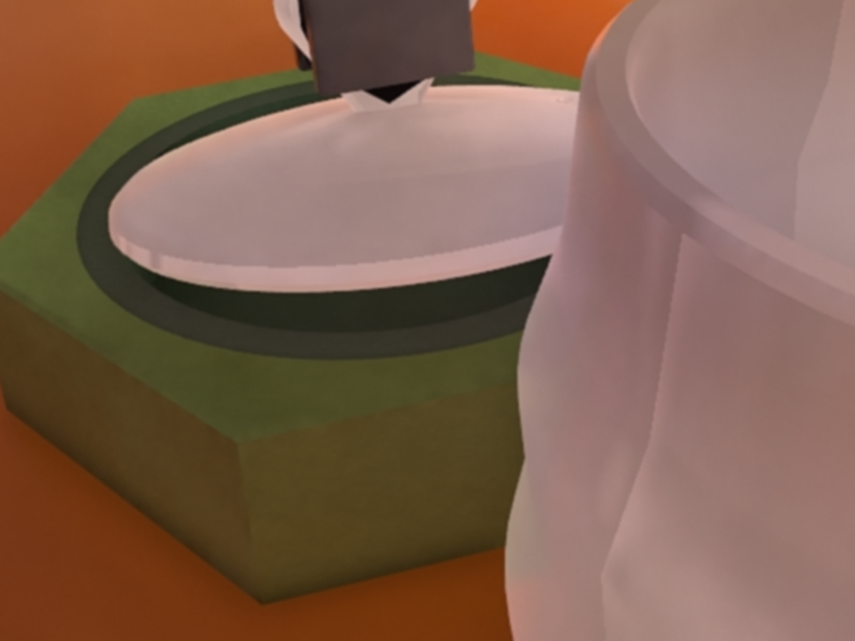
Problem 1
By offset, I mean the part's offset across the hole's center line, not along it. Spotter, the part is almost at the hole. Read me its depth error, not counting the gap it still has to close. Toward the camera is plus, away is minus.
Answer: +17.6 mm

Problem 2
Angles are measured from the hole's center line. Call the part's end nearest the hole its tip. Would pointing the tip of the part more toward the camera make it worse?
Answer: Yes

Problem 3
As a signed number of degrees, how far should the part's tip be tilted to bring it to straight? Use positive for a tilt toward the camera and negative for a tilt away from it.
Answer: -11°

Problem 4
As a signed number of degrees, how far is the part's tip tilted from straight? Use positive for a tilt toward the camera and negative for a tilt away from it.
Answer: +11°

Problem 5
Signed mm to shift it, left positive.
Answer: 3.2 mm

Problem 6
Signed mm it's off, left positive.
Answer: -3.2 mm

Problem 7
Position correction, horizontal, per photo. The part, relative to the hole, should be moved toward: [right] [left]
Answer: Left

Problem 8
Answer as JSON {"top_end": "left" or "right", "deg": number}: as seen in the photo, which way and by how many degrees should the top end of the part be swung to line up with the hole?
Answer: {"top_end": "right", "deg": 3}
